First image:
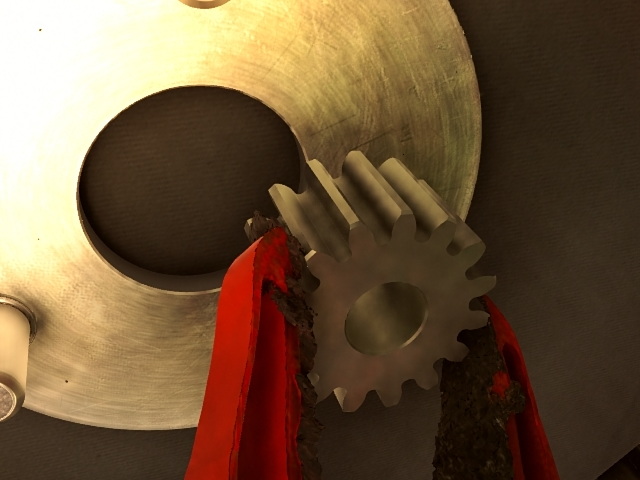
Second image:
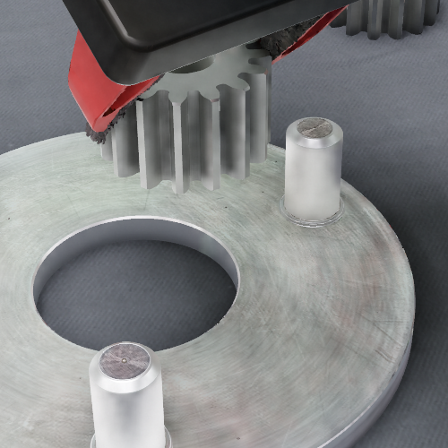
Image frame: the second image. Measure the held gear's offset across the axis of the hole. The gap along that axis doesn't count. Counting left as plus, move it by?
14 mm
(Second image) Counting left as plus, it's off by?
-14 mm
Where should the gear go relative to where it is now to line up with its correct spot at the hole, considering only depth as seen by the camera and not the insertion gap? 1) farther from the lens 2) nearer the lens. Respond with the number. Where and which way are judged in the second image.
2
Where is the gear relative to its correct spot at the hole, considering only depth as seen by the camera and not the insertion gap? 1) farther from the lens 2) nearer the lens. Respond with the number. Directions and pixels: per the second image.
1
